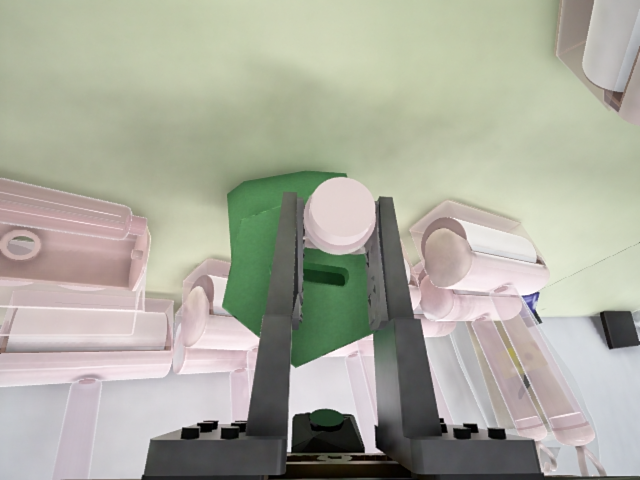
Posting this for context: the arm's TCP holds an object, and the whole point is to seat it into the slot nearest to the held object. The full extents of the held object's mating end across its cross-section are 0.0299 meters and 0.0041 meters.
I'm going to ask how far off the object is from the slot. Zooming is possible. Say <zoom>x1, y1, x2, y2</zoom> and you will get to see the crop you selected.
<zoom>220, 150, 430, 360</zoom>
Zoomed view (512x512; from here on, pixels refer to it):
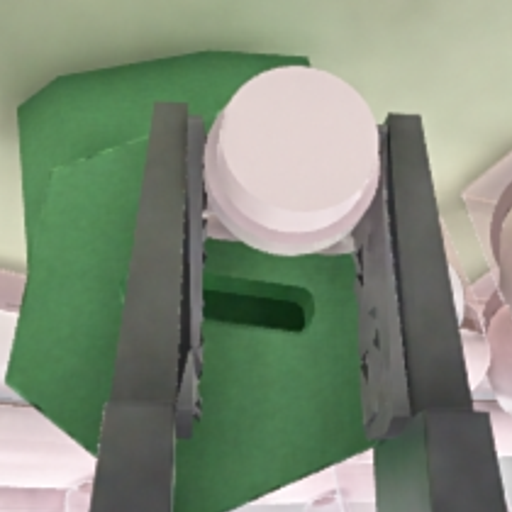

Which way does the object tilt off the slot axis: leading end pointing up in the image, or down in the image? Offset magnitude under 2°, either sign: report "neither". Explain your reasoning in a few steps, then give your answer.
Leading end at (266, 237)
30 mm back along its center line: (290, 167)
If it were straight, that would be at (288, 171)
The difference has a component of 3.9 px up in the image
At about 7.32 px/mm, that's 3.9 / 7.32 = 0.5 mm
Its back end leans asin(0.5 / 30) = 1° that way, so its leading end points down in the image
Answer: neither

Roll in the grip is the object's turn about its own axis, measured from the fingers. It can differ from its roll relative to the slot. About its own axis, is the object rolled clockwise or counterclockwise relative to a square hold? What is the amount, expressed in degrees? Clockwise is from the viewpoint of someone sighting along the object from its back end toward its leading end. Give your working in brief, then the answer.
Across its leading end, its midline runs from (193, 226) to (339, 248)
Square in the fingers, that would run from (192, 235) to (339, 240)
So it's rolled about 7° clockwise
Answer: Clockwise, 7°

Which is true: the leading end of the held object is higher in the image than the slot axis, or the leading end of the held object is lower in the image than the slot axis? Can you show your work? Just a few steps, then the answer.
Leading end at (266, 237), slot at (217, 297)
Gap along the axis ≈ 10.4 mm
Pushed straight in, it lands at (261, 254)
Its miss has a component of 43.8 px up in the image
Scale that way ≈ 5.64 px/mm
Offset = 43.8 / 5.64 = 7.8 mm
Answer: Higher
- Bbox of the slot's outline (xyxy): [119, 264, 315, 331]
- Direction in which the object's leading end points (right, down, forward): [-0.07, 0.32, 0.94]
